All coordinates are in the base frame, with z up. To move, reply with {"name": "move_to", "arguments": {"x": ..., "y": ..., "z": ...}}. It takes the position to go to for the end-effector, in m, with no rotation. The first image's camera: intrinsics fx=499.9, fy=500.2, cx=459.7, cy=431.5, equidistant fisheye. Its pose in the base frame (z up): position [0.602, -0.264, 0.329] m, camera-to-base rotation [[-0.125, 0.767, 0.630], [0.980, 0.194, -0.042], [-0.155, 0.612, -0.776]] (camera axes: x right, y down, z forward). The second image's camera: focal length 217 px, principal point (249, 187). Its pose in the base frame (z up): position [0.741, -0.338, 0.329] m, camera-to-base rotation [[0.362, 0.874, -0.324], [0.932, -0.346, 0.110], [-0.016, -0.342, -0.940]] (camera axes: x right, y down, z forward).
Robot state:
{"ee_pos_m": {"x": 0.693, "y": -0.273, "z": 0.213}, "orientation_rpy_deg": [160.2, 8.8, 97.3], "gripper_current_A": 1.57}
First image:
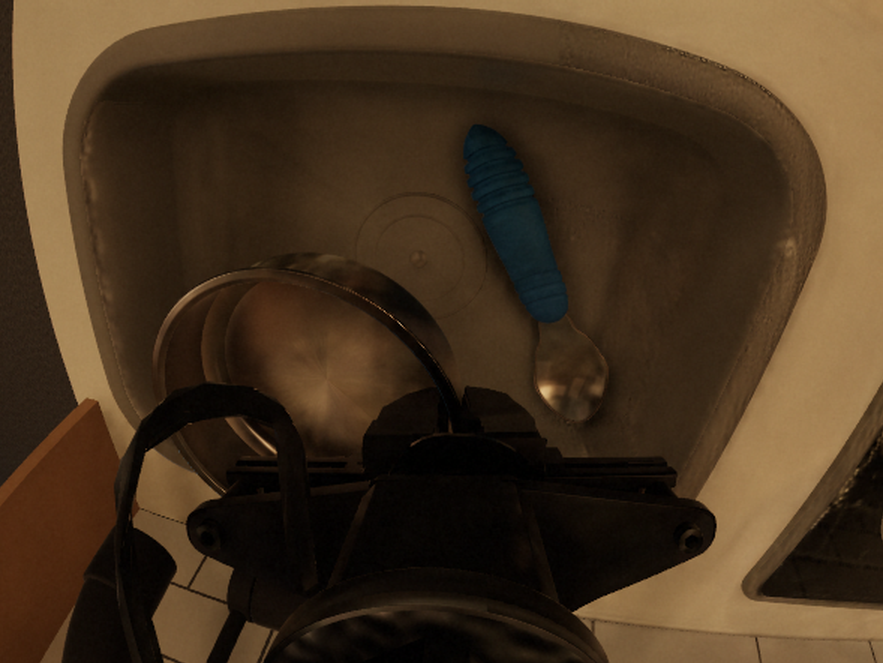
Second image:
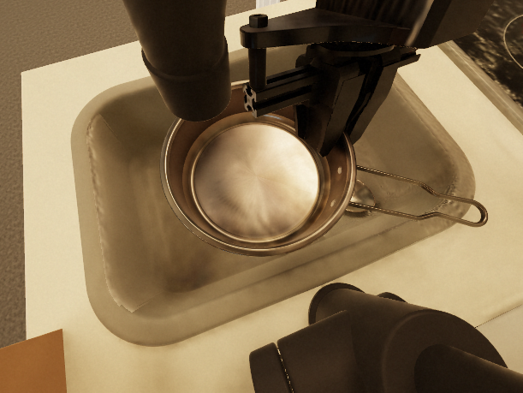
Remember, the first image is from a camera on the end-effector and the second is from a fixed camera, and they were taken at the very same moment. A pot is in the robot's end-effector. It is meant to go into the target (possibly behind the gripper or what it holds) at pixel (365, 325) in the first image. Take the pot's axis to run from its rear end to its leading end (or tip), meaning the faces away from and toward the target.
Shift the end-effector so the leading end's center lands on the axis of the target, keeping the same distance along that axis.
{"name": "move_to", "arguments": {"x": 0.672, "y": -0.261, "z": 0.213}}
